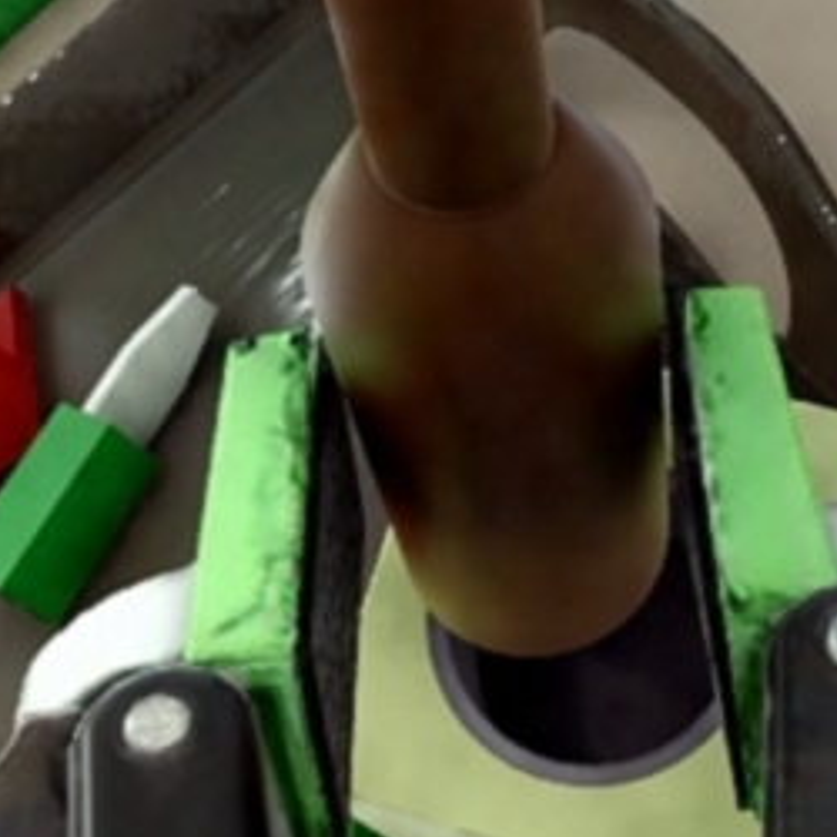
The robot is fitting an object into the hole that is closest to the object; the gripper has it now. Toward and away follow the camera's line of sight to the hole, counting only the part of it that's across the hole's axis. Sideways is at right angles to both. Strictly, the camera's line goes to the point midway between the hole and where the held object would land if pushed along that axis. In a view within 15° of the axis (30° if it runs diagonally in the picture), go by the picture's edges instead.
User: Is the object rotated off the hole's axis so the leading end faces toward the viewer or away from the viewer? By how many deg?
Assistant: Toward, 4 degrees
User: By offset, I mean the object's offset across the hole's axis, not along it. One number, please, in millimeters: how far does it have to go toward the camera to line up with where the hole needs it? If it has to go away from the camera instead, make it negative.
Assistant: +9.0 mm
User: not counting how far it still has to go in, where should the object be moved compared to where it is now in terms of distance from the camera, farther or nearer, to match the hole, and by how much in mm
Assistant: nearer, 9.0 mm
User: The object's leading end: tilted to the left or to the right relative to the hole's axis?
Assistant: Left
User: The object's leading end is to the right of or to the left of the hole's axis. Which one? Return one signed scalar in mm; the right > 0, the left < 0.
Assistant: -1.7
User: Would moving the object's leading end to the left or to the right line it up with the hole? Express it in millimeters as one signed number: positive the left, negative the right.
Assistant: -1.7
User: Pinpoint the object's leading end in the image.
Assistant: (534, 526)
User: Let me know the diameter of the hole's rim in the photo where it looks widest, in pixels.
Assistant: 298 px
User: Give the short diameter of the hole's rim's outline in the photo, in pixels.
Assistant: 291 px
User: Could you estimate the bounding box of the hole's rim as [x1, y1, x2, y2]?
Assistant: [445, 469, 740, 765]
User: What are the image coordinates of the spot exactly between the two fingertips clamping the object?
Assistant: (508, 403)
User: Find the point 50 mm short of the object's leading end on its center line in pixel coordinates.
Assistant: (488, 287)
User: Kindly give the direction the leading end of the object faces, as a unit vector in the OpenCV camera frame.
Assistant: [0.08, 0.55, 0.83]
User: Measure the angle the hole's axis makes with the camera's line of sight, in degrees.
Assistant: 15 degrees
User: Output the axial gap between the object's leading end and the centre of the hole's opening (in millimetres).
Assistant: 6.5 mm
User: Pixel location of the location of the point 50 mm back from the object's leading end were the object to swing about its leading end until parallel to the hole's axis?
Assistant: (449, 346)
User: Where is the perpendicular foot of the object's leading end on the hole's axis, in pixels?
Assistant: (584, 596)
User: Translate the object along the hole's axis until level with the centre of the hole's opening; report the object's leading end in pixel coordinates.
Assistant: (542, 543)
